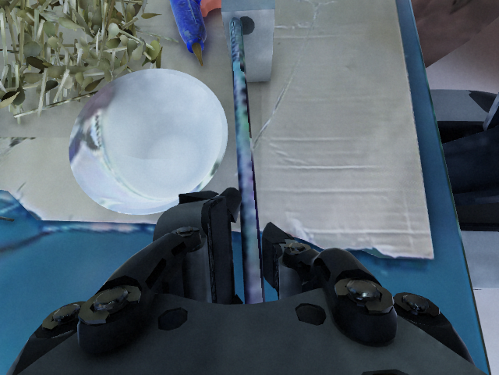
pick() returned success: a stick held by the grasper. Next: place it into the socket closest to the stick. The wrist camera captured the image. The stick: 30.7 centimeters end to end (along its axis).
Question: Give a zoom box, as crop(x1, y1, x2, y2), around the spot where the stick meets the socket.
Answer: crop(190, 0, 290, 100)
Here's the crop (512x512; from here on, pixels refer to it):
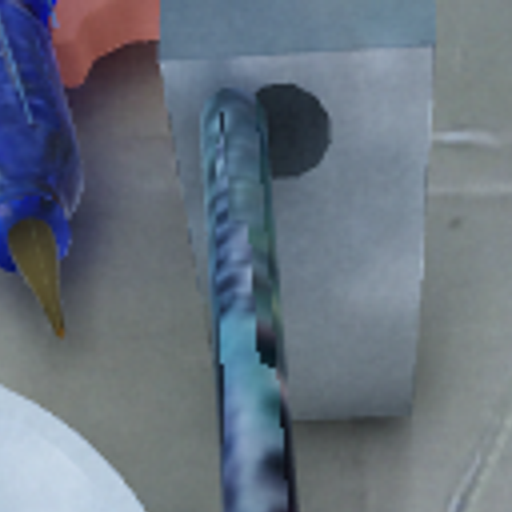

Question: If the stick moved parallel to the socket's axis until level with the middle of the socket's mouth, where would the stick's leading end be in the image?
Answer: x=233, y=118

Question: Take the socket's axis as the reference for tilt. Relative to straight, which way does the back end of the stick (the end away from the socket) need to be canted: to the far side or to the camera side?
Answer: Far side

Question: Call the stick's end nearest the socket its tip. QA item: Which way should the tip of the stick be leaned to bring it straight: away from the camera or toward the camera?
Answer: The tip should be leaned 3° toward the camera.

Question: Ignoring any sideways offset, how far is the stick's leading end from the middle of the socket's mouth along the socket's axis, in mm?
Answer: 0.7 mm

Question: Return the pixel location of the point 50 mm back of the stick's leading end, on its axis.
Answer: x=251, y=385

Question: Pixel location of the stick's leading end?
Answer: x=233, y=122

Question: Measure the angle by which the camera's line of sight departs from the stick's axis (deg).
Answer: 36 degrees

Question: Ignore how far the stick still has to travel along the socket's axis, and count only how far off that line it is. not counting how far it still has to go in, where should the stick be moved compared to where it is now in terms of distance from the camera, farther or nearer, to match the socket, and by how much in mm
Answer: farther, 1.9 mm

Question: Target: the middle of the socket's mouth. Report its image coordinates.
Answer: x=282, y=133

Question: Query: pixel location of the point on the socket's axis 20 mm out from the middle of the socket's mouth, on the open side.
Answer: x=282, y=236

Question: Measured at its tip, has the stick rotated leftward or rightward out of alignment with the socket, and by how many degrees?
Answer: Leftward, 4°

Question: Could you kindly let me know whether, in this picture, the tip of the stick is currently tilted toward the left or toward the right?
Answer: The tip is tilted toward the left.
